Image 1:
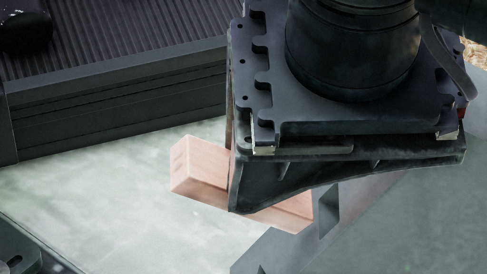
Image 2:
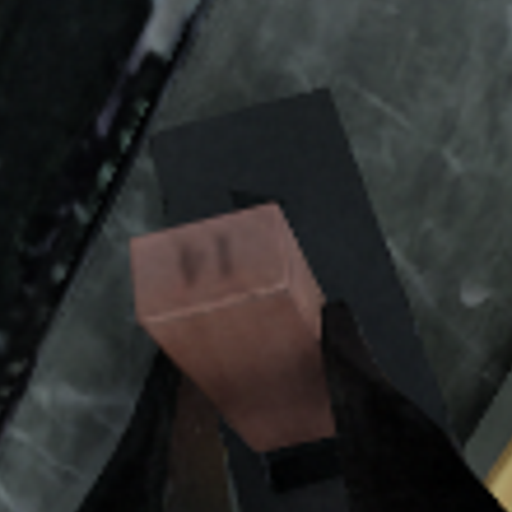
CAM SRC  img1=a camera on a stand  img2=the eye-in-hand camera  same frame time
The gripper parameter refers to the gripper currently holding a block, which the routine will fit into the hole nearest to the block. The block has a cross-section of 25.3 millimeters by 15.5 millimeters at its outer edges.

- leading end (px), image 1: (303, 207)
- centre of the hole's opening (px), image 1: (328, 210)
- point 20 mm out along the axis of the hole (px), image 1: (295, 195)
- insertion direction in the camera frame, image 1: [0.85, 0.38, 0.37]
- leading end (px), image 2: (306, 408)
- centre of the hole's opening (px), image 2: (322, 442)
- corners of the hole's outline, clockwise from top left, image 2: (252, 423), (371, 390), (395, 460), (272, 495)
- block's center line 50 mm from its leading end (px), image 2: (247, 321)
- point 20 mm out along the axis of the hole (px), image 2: (315, 406)
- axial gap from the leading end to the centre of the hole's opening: 13.1 mm
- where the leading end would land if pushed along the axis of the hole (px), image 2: (311, 431)
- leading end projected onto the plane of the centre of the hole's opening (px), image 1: (325, 216)

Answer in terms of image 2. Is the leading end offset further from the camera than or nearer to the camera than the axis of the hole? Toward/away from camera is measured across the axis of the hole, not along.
further

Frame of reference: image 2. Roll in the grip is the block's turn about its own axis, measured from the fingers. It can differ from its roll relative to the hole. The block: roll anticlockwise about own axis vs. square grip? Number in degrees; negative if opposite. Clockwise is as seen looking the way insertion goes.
-2

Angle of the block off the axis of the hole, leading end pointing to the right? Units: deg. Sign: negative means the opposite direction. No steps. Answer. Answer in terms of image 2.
8

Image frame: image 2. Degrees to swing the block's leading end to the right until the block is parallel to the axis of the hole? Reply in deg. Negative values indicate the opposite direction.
-8

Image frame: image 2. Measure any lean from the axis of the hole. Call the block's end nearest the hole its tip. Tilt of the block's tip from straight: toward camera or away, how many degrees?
Away, 4°

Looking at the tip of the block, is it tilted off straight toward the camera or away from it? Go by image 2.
Away

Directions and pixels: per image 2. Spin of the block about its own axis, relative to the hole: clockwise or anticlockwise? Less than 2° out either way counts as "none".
clockwise

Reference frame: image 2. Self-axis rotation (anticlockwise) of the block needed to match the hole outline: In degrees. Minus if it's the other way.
6

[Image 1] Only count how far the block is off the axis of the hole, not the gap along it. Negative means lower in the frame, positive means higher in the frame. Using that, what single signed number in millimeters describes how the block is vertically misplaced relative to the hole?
-3.7 mm
